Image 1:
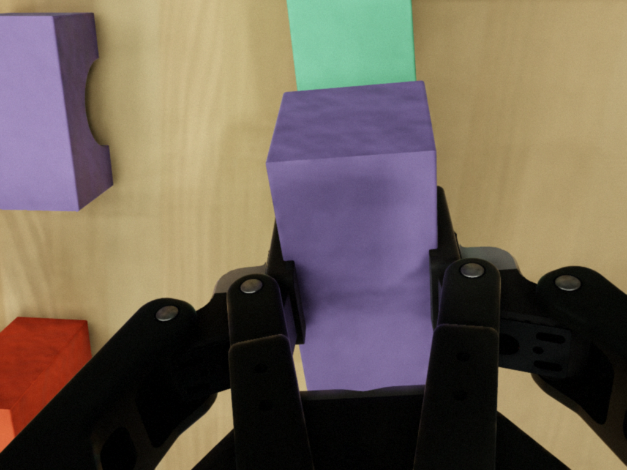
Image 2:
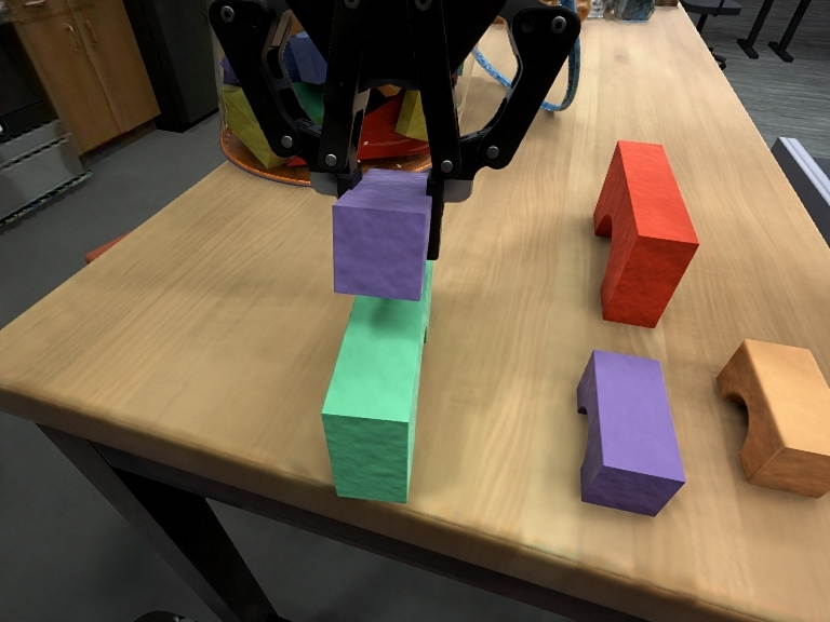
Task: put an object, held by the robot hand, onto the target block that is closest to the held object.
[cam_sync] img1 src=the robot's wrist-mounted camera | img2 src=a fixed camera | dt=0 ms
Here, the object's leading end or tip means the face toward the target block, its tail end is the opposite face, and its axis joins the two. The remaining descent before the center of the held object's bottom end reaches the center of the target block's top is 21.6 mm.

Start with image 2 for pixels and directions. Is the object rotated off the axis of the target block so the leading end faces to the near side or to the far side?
Near side
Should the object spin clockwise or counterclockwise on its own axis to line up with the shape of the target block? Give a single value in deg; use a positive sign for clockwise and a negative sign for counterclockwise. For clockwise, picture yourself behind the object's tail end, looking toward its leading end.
-1
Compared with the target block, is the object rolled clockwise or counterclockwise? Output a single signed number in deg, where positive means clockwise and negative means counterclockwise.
1
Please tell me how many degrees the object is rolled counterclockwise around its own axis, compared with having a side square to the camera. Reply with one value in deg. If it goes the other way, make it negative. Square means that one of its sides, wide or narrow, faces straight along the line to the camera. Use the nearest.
-8
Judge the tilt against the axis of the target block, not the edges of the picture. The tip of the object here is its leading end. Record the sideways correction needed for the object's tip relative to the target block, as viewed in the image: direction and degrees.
Right, 3°
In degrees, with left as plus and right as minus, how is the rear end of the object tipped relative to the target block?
-3°
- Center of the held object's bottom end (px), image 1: [363, 206]
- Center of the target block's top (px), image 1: [365, 185]
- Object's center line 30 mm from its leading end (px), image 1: [362, 270]
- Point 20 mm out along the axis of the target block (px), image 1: [363, 203]
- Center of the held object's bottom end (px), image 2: [390, 264]
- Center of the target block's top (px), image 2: [390, 297]
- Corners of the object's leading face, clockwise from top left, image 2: [368, 236], [433, 242], [420, 301], [333, 292]
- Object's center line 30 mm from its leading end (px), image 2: [392, 203]
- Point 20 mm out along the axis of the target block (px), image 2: [390, 266]
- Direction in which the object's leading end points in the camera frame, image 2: [-0.06, 0.88, 0.47]
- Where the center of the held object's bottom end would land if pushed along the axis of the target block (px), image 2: [390, 297]
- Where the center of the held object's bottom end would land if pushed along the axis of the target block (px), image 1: [364, 185]
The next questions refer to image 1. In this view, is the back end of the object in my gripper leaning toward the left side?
No
